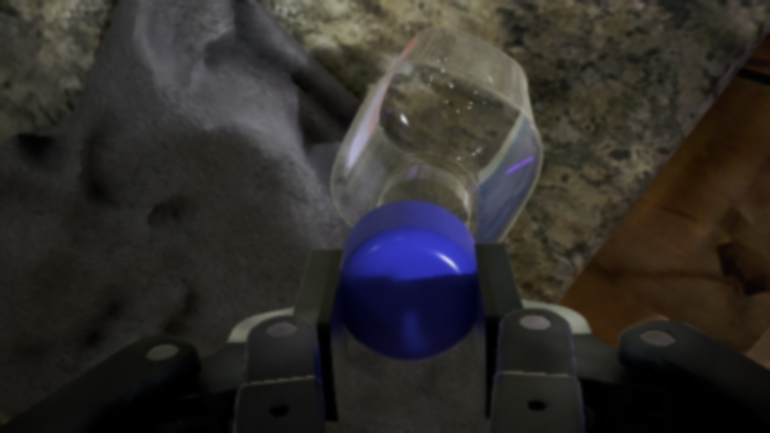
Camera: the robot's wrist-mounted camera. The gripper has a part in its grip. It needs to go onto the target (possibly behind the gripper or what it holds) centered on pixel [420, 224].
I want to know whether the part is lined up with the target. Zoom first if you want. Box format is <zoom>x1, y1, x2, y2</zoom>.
<zoom>260, 150, 500, 390</zoom>
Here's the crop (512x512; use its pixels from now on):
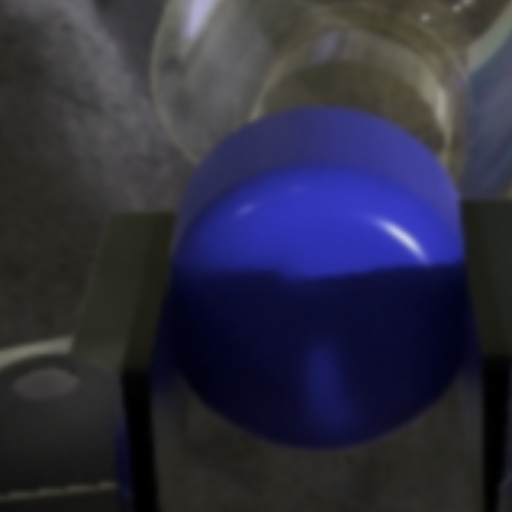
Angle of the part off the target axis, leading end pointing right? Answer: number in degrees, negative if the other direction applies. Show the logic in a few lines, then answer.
Leading end at [320, 243]
20 mm back along its center line: [317, 328]
If it were straight, that would be at [300, 327]
The difference has a component of 16.7 px right
At about 10.55 px/mm, that's 16.7 / 10.55 = 1.6 mm
Its tail end leans asin(1.6 / 20) = 5° that way, so its leading end points left
Answer: -5
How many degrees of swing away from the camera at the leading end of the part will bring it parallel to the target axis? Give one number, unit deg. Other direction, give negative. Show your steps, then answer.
If it were straight, the part would be seen about 24° from end-on
It's seen about 24° from end-on
Its tail end leans 24 - 24 = 0°
Answer: 0
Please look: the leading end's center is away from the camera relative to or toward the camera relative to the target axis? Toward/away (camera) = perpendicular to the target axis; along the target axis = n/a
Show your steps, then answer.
Leading end at [320, 243], target at [344, 158]
Gap along the axis ≈ 30.4 mm
Pushed straight on, it lands at [343, 145]
Its miss has a component of 12.5 px toward the camera
Scale that way ≈ 7.55 px/mm
Offset = 12.5 / 7.55 = 1.7 mm
Answer: toward
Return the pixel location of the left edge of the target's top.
[243, 135]
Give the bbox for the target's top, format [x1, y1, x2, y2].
[242, 61, 446, 252]
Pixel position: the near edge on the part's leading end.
[351, 107]
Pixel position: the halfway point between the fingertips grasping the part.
[319, 288]
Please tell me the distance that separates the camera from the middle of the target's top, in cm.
20.4 cm
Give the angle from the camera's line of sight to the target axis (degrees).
21 degrees
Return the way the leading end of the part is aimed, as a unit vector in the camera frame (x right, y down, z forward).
[0.04, -0.34, 0.94]
